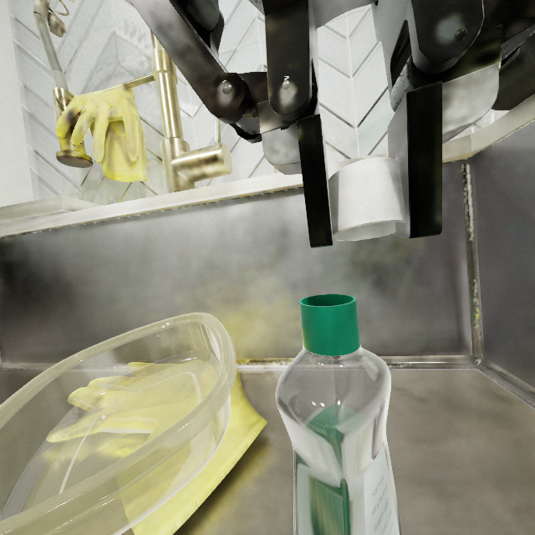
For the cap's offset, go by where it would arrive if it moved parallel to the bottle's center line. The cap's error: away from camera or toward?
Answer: Toward the camera.
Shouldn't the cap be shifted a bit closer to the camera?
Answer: No
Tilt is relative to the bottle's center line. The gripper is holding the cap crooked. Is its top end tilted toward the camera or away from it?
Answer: away
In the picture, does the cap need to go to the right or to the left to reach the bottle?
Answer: It needs to go to the left.
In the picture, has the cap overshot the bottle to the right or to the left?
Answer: It has overshot to the right.
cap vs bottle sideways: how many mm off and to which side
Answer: 15.2 mm, right
